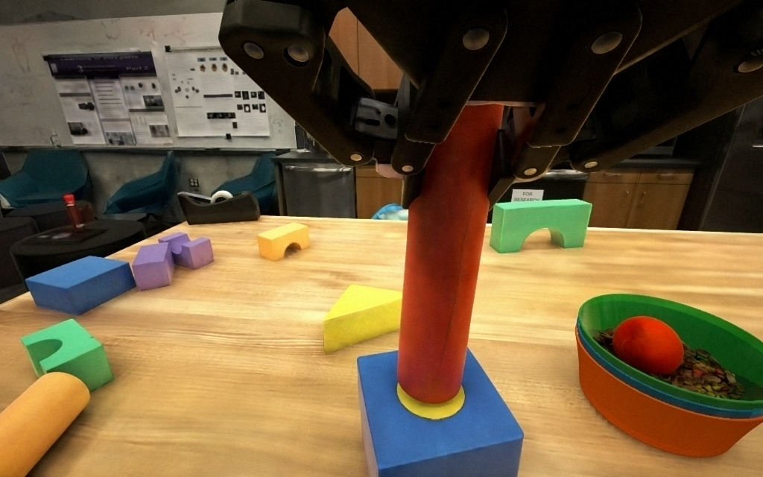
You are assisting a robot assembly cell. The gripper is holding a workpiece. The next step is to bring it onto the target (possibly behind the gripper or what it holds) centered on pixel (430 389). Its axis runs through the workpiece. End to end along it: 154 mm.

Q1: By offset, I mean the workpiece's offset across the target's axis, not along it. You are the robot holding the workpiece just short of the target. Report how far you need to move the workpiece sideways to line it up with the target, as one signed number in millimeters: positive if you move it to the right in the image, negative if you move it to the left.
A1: +1.5 mm

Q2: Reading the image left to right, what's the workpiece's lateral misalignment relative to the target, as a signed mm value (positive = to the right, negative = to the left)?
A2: -1.5 mm

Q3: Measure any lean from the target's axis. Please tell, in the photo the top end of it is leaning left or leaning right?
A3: right

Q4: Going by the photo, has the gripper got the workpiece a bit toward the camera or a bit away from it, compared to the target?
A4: A bit away from the camera, 6.0 mm.
